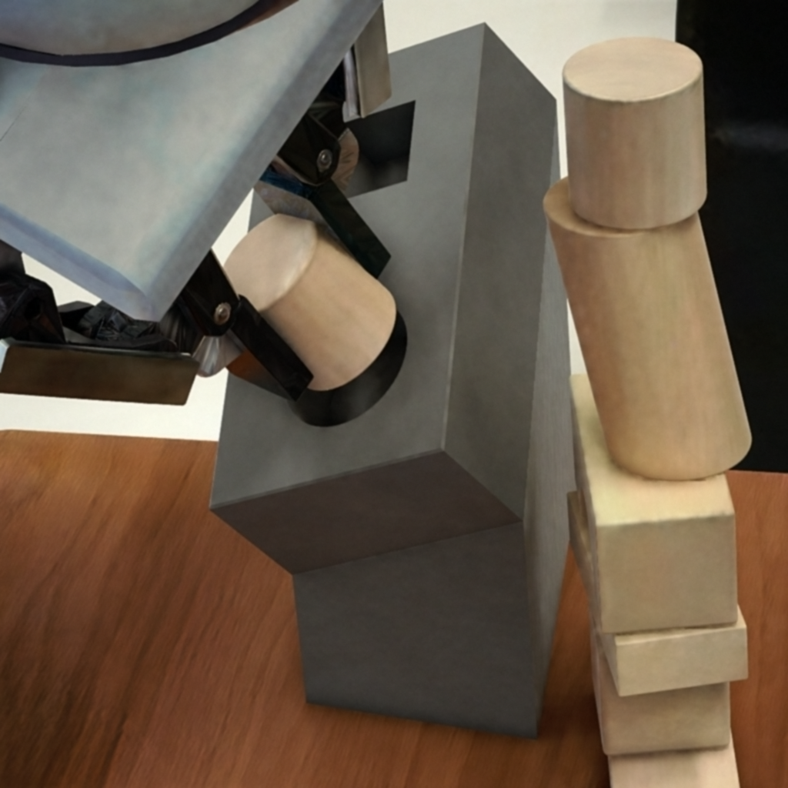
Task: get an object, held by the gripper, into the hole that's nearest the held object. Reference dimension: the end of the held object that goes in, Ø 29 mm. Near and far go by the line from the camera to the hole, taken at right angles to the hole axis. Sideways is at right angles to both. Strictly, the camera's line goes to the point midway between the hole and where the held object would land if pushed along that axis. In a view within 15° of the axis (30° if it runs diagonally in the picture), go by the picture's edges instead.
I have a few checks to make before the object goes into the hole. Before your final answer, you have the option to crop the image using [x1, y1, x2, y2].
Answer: [190, 220, 450, 480]
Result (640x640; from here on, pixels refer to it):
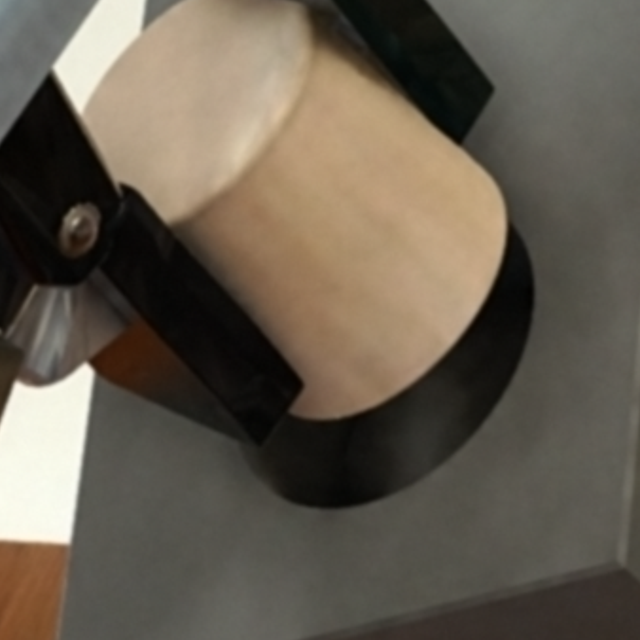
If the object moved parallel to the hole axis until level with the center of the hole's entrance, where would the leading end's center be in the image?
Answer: (401, 306)
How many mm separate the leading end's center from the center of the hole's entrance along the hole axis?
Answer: 2.7 mm
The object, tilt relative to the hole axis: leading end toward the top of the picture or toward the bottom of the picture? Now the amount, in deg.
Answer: 1° down
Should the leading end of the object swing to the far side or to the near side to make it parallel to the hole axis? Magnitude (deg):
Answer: 8° to the far side
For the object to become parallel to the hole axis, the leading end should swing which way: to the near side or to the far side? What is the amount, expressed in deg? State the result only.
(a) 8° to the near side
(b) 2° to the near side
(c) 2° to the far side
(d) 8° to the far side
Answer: d
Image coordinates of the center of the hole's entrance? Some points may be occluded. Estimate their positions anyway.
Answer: (382, 349)
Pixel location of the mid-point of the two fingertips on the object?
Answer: (303, 238)
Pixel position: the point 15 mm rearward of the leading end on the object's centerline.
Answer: (284, 199)
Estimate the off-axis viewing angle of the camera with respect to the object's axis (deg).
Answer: 56
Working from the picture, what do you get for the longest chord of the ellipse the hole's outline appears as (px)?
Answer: 362
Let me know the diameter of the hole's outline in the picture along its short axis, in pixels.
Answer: 245
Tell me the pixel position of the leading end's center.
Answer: (385, 292)
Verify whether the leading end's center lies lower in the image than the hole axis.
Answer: no
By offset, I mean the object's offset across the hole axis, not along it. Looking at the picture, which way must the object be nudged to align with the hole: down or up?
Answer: Down
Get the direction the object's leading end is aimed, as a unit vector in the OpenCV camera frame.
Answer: [0.60, 0.55, 0.58]
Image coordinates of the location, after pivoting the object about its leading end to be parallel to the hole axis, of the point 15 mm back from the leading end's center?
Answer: (294, 210)
